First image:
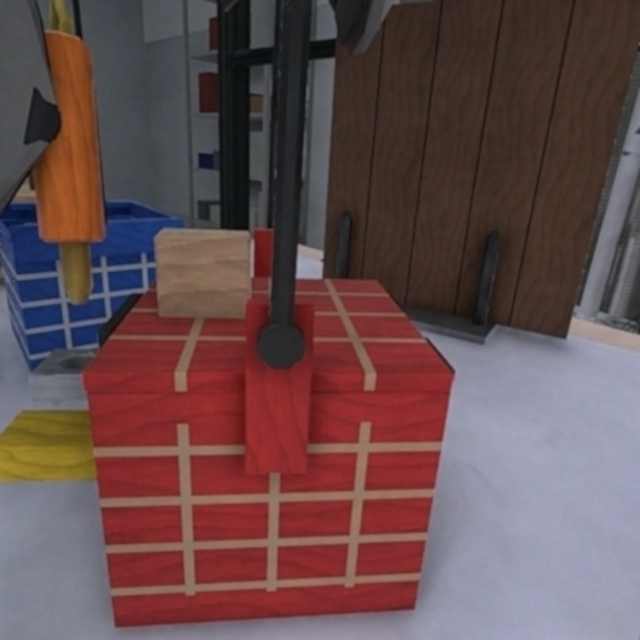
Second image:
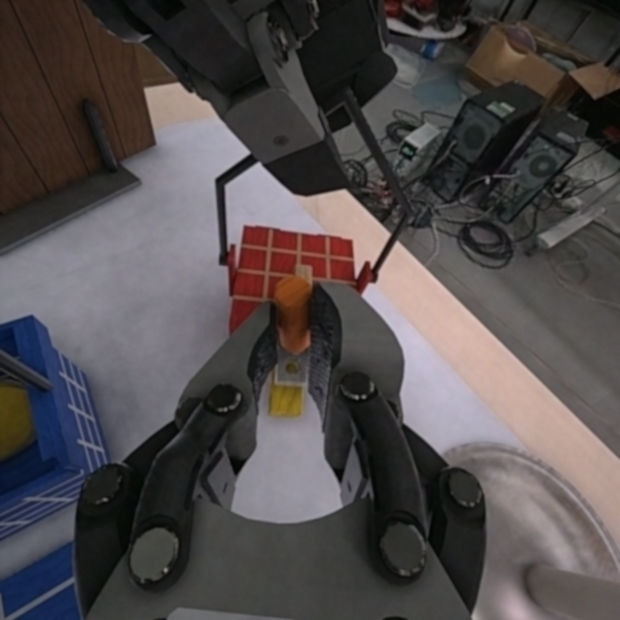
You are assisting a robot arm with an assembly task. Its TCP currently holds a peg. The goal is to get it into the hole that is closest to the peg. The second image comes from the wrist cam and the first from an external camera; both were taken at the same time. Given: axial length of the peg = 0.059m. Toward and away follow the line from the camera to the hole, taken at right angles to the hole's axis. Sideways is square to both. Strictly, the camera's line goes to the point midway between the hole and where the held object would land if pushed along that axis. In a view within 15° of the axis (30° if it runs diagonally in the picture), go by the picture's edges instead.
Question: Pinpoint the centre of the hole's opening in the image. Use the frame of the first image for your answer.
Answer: [79, 361]
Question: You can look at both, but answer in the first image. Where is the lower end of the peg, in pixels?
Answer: [79, 303]
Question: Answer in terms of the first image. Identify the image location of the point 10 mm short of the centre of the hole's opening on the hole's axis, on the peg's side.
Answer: [74, 324]
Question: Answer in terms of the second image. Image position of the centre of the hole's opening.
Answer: [292, 365]
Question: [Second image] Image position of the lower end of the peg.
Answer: [295, 351]
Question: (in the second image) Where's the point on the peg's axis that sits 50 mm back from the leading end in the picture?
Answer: [293, 302]
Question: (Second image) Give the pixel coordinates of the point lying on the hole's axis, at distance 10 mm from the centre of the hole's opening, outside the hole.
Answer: [294, 358]
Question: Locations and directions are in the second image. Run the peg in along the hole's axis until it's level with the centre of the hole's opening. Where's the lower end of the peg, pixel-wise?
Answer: [291, 362]
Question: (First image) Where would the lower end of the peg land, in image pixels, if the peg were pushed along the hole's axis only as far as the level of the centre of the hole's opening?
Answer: [86, 360]
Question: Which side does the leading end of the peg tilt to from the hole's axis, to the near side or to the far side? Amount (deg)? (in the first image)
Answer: Near side, 9°
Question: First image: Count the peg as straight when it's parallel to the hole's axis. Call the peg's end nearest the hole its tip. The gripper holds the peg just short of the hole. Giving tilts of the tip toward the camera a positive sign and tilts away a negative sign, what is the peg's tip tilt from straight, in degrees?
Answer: +9°
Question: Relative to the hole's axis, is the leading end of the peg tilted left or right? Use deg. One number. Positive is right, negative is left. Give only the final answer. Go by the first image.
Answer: -1
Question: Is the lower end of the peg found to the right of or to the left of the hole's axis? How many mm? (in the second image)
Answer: Left, 1 mm
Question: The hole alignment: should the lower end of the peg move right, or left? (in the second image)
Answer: Right
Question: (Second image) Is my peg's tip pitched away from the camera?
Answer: Yes.
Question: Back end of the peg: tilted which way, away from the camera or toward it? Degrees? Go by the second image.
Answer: Toward the camera, 5°
